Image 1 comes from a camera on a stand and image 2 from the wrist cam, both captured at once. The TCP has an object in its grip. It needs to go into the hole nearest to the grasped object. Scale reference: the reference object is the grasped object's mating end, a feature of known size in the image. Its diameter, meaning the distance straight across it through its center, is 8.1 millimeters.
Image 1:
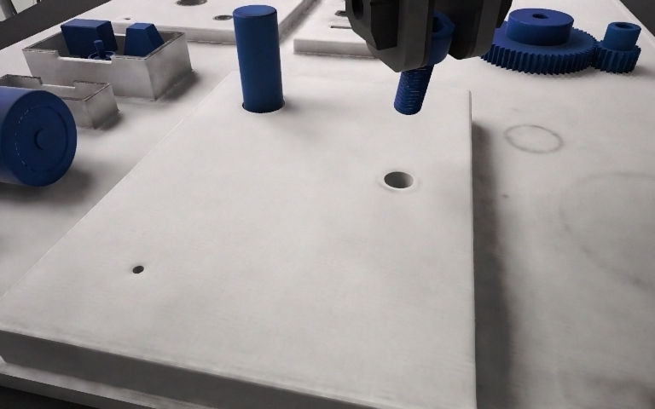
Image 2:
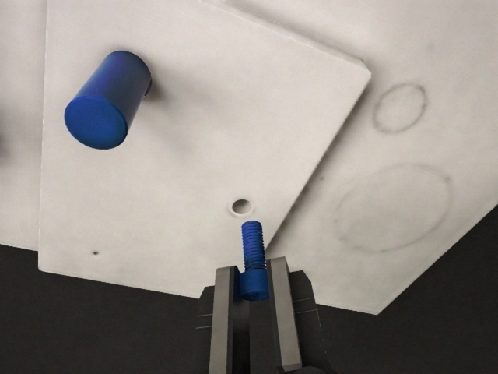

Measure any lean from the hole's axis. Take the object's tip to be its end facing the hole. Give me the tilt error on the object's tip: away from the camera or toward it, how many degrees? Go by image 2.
Toward the camera, 18.7°

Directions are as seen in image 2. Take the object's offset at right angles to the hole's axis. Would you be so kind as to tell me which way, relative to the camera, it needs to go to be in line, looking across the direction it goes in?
Away from the camera

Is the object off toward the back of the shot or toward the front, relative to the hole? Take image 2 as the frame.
Toward the front

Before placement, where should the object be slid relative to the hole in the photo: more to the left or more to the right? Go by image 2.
It should be slid more to the left.

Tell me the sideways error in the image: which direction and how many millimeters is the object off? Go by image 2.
Right, 3.5 mm

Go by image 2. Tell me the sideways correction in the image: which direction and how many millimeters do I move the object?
Left, 3.5 mm
